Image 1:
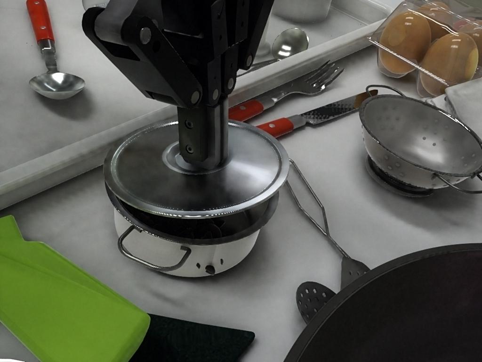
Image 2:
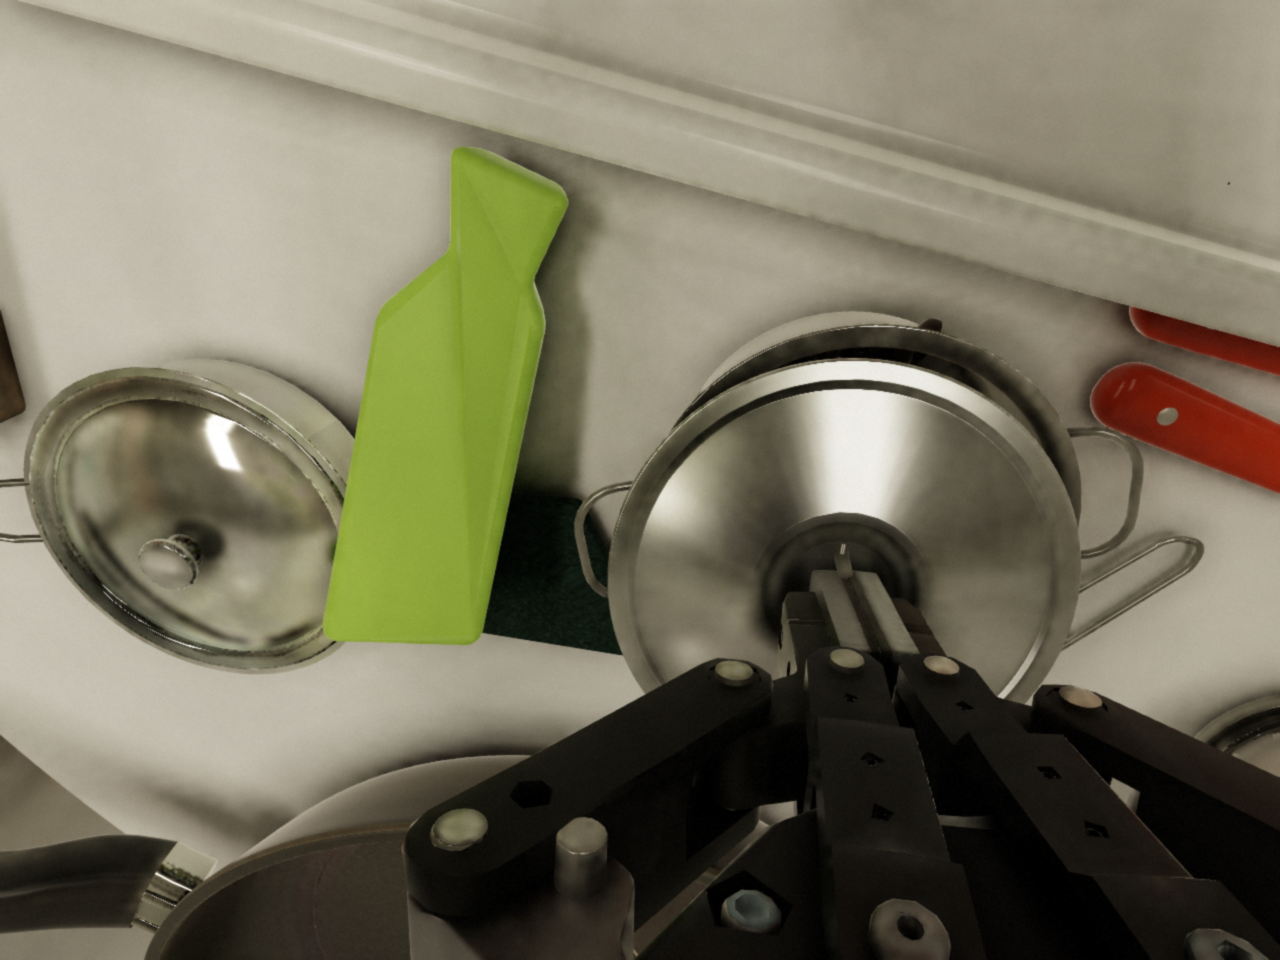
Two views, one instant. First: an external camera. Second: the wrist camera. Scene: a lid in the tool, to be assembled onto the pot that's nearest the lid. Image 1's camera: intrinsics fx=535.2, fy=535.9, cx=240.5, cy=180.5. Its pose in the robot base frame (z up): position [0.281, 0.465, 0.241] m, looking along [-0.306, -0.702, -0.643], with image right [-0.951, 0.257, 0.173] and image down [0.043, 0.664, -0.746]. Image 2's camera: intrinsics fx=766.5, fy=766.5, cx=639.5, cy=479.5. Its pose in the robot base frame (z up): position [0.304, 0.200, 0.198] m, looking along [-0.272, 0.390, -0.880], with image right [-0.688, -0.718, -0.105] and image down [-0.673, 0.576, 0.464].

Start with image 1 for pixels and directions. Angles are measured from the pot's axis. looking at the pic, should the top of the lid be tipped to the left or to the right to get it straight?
right

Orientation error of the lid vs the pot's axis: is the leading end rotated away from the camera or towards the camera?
towards

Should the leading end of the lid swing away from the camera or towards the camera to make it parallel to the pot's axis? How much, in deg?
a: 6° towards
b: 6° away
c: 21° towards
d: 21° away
b

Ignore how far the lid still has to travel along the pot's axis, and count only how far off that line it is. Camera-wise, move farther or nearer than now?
Farther
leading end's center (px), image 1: (197, 162)
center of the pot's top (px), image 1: (194, 179)
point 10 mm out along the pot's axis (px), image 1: (196, 166)
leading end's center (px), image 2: (835, 587)
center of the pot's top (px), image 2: (853, 531)
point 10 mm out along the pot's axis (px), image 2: (860, 554)
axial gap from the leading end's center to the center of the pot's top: 18.3 mm
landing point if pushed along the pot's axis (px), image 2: (826, 542)
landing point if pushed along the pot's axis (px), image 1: (193, 187)
